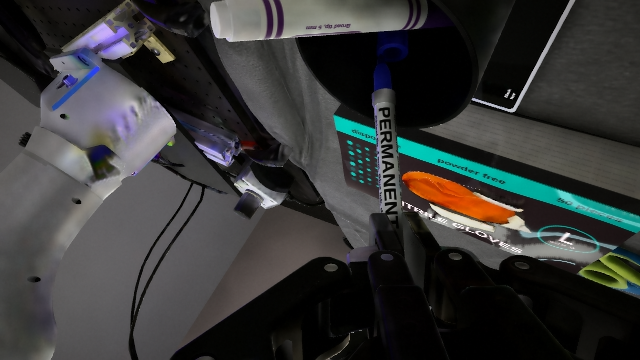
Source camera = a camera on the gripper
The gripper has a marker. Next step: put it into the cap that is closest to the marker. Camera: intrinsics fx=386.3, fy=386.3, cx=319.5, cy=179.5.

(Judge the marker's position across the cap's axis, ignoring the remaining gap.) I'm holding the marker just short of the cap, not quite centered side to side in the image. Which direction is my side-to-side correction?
Rightward.
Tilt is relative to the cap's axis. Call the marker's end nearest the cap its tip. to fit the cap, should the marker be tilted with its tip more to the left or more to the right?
right
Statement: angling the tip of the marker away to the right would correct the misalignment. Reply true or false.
true
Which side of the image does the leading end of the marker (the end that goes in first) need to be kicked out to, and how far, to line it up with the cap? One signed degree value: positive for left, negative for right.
-4°
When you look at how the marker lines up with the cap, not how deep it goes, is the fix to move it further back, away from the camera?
Yes
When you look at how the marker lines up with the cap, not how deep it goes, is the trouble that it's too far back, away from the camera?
No
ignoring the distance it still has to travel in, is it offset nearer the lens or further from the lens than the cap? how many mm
nearer the lens, 1.6 mm
